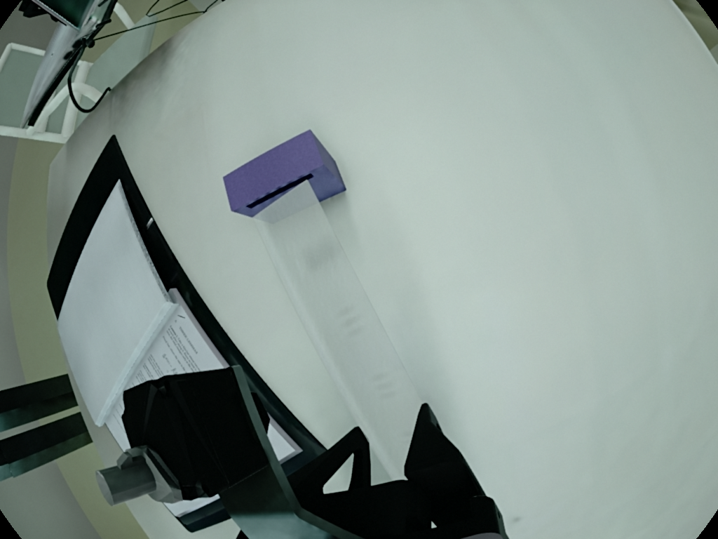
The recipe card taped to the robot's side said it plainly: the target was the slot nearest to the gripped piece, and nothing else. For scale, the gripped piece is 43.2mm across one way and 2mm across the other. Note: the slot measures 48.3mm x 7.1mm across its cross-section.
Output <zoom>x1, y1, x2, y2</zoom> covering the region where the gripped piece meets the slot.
<zoom>120, 80, 480, 440</zoom>
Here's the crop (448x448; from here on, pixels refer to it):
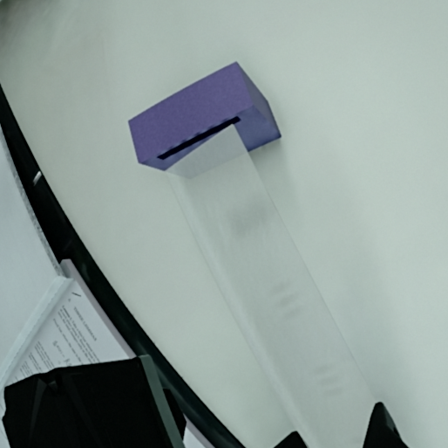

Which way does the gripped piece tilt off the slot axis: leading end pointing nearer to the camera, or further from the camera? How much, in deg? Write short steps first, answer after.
If it were straight, the gripped piece would be seen about 68° from end-on
It's seen about 67° from end-on
Its rear end leans 68 - 67 = 1° nearer to the camera, so its leading end points further from the camera
So: further, 1°

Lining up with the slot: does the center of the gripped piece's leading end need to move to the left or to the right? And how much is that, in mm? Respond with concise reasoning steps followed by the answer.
Leading end at [197, 148], slot at [197, 138]
Gap along the axis ≈ 7.7 mm
Pushed straight in, it lands at [193, 135]
Its miss has a component of 3.5 px to the left
Scale that way ≈ 1.98 px/mm
Offset = 3.5 / 1.98 = 1.8 mm
So: right, 1.8 mm

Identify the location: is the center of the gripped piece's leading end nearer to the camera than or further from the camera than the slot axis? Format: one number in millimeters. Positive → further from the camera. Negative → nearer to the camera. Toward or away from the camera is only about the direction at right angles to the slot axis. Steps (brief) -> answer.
Leading end at [197, 148], slot at [197, 138]
Gap along the axis ≈ 7.7 mm
Pushed straight in, it lands at [193, 135]
Its miss has a component of 4.6 px nearer to the camera
Scale that way ≈ 0.79 px/mm
Offset = 4.6 / 0.79 = 5.8 mm
So: -5.8

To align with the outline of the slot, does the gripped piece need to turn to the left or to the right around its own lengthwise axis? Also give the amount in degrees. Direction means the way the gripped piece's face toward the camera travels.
right, 4°

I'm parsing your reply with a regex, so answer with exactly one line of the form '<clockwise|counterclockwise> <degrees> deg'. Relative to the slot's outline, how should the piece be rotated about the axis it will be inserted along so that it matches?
clockwise 4 deg

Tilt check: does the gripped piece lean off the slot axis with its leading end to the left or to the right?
left

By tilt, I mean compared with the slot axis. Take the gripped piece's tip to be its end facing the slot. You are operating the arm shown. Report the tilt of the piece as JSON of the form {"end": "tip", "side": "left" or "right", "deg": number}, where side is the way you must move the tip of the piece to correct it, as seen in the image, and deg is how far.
{"end": "tip", "side": "right", "deg": 7}

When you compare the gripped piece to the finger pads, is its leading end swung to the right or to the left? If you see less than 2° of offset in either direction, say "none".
none

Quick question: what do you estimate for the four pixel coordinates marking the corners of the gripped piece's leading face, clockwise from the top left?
[164, 171], [232, 124], [233, 125], [166, 172]

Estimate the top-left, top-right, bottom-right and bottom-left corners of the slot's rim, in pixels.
[156, 157], [237, 116], [241, 120], [163, 159]

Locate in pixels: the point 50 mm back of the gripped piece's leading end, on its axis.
[241, 239]

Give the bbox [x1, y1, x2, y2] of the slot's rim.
[156, 116, 241, 159]

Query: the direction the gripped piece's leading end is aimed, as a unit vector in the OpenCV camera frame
[-0.46, -0.89, 0.07]

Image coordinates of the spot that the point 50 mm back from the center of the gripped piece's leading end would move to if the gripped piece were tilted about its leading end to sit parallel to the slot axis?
[229, 245]

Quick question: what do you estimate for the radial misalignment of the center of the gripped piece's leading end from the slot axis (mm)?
6.2 mm
